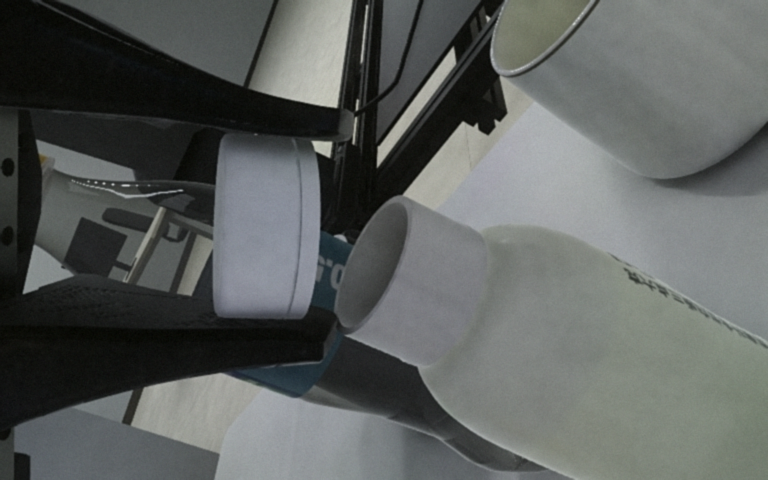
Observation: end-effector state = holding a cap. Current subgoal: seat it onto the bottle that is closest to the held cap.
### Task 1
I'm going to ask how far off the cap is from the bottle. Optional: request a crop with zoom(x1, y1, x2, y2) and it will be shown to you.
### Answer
zoom(150, 70, 430, 350)
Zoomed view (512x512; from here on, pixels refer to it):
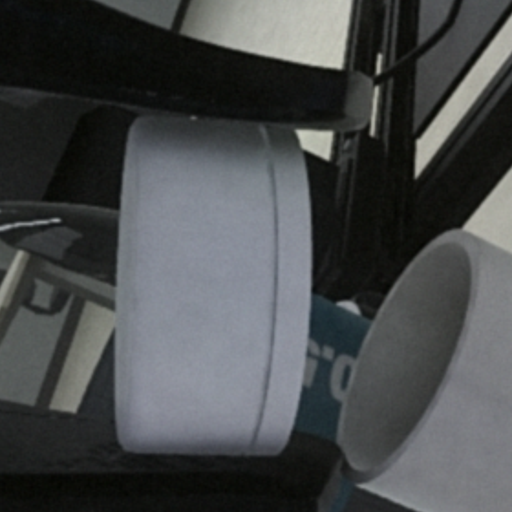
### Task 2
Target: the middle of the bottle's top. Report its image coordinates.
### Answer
(403, 354)
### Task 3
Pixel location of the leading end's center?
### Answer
(277, 290)
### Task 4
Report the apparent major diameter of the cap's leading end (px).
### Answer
332 px
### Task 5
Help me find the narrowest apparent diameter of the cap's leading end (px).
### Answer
60 px
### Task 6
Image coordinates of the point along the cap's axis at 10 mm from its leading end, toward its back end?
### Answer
(191, 286)
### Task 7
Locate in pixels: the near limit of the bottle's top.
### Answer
(451, 376)
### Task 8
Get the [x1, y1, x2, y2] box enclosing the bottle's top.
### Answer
[336, 229, 479, 483]
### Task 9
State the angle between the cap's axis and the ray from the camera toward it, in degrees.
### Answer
80°
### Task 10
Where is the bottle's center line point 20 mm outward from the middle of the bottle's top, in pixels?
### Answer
(254, 286)
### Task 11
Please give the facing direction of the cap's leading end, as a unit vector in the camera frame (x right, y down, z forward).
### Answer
[0.95, 0.04, 0.30]
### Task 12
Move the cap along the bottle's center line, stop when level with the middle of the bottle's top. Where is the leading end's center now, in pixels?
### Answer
(399, 346)
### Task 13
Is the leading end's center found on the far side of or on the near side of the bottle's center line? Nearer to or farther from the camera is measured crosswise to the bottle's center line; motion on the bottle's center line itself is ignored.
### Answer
far side
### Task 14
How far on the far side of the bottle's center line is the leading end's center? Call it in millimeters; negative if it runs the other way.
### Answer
2.6
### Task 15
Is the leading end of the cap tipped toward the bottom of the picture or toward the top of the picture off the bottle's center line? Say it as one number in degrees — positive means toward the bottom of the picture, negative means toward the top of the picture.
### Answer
-22
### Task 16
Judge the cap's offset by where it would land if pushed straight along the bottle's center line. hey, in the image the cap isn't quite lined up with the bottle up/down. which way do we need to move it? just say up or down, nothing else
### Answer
down
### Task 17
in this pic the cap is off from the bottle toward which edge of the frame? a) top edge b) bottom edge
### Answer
a
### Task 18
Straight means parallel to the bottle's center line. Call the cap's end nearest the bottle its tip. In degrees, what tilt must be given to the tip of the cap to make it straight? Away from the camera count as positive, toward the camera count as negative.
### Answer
+2°
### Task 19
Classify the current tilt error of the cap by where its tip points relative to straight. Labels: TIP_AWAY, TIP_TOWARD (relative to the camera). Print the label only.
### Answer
TIP_TOWARD
